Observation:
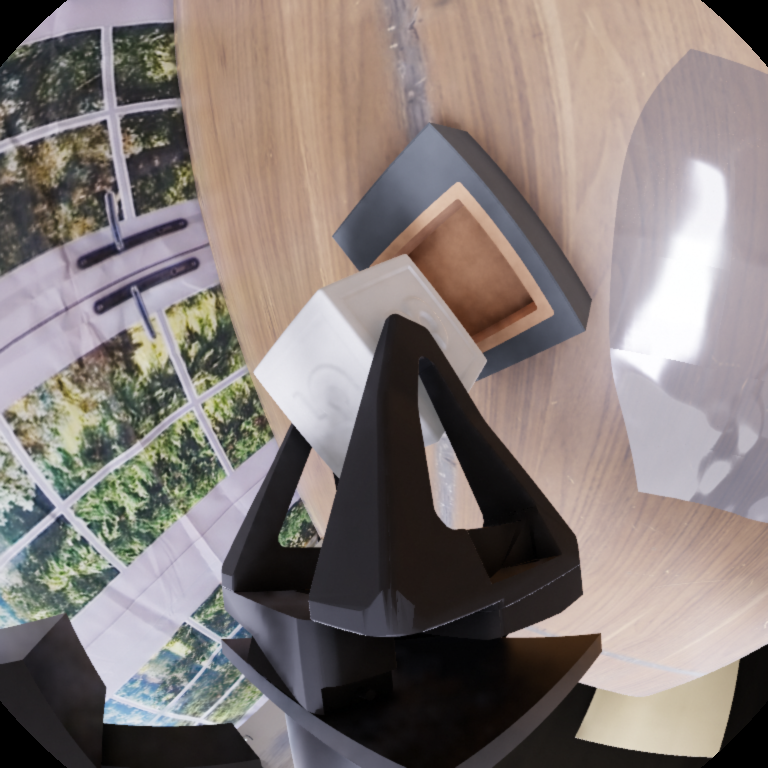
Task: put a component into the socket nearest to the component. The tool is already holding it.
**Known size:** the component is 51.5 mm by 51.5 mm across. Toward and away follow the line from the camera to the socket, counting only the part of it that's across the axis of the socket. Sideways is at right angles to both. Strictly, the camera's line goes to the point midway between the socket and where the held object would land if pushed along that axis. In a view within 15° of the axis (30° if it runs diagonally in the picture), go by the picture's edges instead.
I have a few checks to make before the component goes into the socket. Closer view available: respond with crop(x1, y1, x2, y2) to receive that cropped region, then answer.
crop(270, 150, 610, 490)
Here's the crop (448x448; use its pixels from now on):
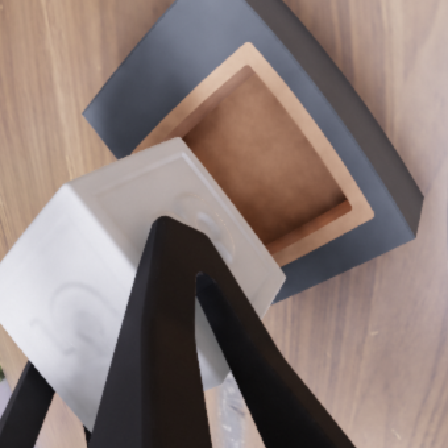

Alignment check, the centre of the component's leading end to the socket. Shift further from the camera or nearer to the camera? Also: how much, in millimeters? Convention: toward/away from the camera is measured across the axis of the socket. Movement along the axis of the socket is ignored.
Nearer, 15.0 mm

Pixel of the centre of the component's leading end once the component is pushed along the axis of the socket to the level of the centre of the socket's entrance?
[222, 212]

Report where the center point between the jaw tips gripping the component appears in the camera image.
[116, 280]

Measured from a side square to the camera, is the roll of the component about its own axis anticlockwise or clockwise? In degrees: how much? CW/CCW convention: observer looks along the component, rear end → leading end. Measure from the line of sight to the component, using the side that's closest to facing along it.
Clockwise, 3°

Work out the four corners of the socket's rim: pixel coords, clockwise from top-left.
[144, 157], [247, 61], [355, 209], [232, 276]

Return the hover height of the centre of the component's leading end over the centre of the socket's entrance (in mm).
31.3 mm

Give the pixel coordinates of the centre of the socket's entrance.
[240, 178]

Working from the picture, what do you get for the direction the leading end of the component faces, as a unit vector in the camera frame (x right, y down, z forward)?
[0.49, -0.48, 0.73]

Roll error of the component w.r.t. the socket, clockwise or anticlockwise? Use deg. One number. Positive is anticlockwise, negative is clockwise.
+1

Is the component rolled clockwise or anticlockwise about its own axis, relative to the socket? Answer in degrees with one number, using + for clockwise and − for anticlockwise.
-1

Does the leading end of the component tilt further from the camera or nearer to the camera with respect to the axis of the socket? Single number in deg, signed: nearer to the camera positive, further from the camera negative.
-6

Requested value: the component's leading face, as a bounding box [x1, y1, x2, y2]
[84, 134, 288, 339]

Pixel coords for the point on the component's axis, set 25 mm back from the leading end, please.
[136, 282]

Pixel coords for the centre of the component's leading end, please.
[177, 247]

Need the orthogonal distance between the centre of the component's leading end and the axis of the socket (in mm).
16.1 mm
